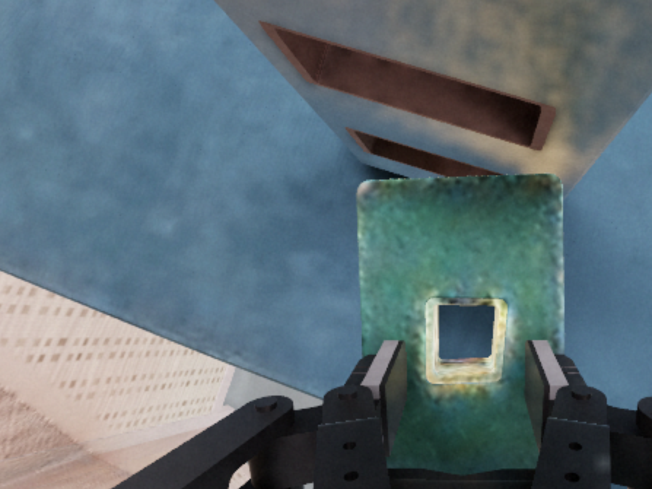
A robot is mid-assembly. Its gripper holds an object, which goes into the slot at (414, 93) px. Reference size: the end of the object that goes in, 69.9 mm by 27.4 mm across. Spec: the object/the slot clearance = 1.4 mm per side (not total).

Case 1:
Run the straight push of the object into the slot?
No. Tilt the object's back end 19 deg to the left and 2 deg nearer to the camera, pivoting on its leading end. Roll it 3 deg anticlockwise, as seen from its back end. Move the object 21.9 mm to the left and 29.3 mm nearer to the camera. Then push it straight in.

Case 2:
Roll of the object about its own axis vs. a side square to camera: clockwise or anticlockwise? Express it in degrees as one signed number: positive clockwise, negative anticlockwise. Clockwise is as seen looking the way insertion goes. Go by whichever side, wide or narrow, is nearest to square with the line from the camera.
-1

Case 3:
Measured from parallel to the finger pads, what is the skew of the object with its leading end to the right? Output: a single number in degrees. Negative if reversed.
-1
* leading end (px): (460, 180)
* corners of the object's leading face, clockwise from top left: (359, 177), (559, 171), (545, 183), (376, 188)
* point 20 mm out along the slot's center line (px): (394, 160)
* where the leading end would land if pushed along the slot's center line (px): (470, 147)
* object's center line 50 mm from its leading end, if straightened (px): (419, 313)
